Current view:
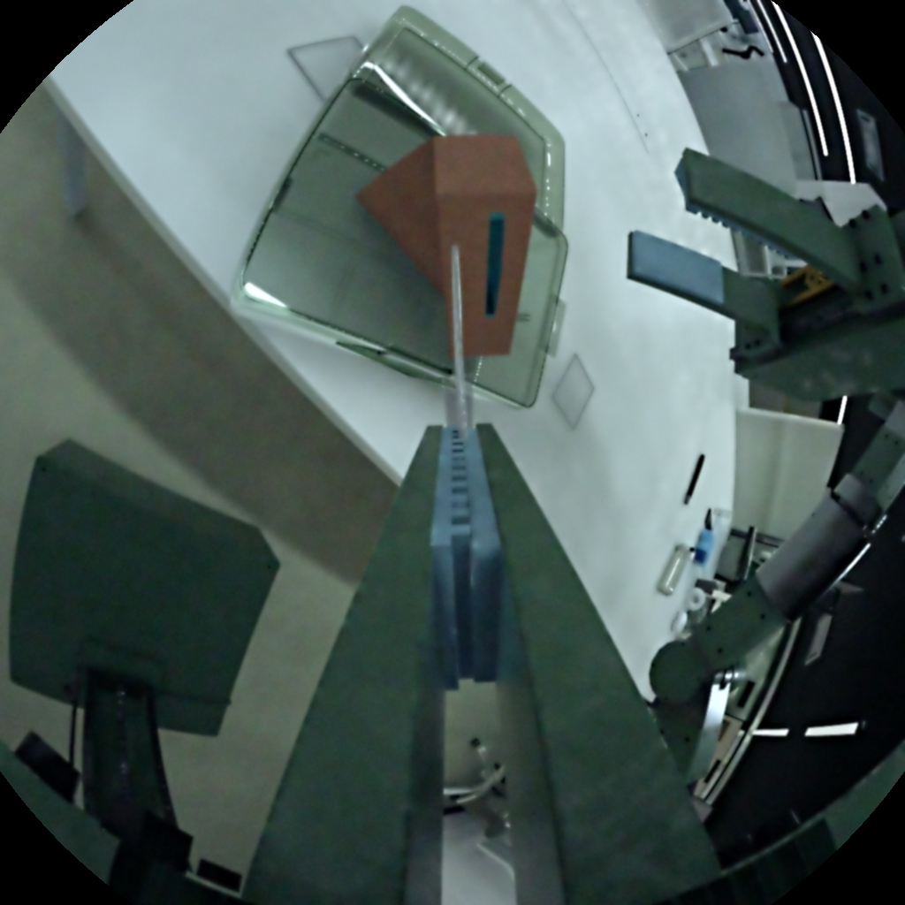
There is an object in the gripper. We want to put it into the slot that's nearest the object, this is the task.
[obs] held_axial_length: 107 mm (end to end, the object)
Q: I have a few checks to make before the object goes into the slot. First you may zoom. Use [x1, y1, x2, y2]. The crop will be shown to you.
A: [280, 60, 690, 470]
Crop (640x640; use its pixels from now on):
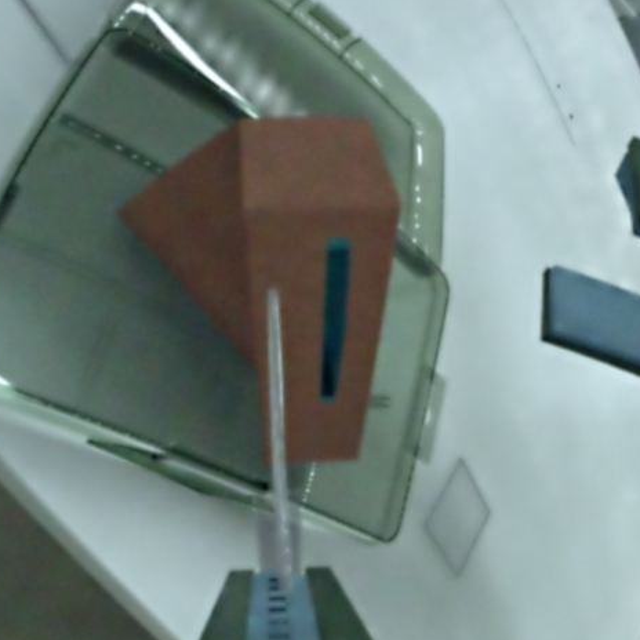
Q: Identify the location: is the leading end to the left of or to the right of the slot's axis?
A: Left
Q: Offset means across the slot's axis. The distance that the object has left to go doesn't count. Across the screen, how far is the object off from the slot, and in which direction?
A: 14 mm to the left
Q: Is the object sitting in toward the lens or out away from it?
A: in
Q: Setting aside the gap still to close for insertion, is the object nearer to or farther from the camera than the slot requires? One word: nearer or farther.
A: nearer
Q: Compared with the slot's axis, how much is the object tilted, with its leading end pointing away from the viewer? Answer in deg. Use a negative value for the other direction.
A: 10
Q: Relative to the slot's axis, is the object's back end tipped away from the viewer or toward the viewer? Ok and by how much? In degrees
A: 10° toward
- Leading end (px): (277, 383)
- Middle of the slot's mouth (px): (334, 331)
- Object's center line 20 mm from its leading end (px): (282, 448)
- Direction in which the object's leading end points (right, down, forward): [-0.04, -0.89, 0.46]
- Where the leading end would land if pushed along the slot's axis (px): (273, 324)
